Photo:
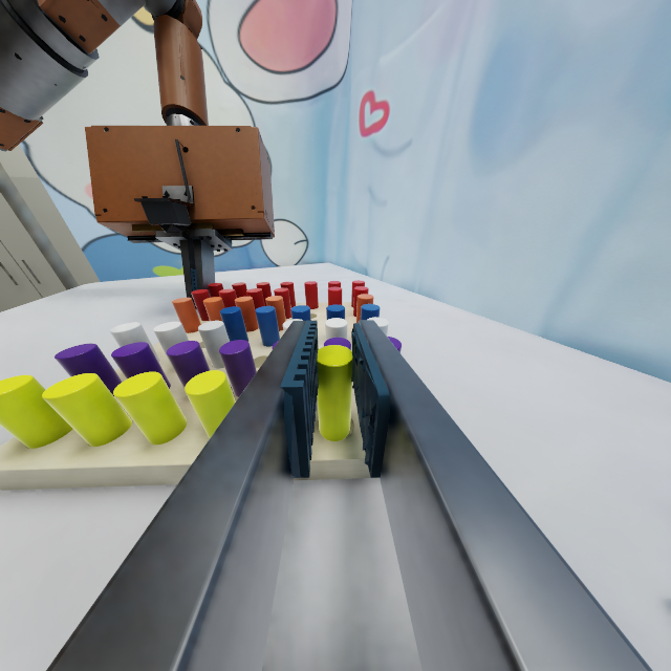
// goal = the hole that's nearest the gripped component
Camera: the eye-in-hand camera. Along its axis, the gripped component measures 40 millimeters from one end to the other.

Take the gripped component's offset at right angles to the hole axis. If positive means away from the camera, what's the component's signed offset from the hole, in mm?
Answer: -2 mm
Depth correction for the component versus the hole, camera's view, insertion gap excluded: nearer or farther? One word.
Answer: farther
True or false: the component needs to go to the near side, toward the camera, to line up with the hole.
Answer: False
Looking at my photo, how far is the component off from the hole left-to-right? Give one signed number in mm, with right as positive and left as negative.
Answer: -2 mm
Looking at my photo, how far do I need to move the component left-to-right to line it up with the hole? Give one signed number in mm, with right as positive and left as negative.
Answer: +2 mm
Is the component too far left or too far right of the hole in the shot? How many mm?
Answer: Left, 2 mm
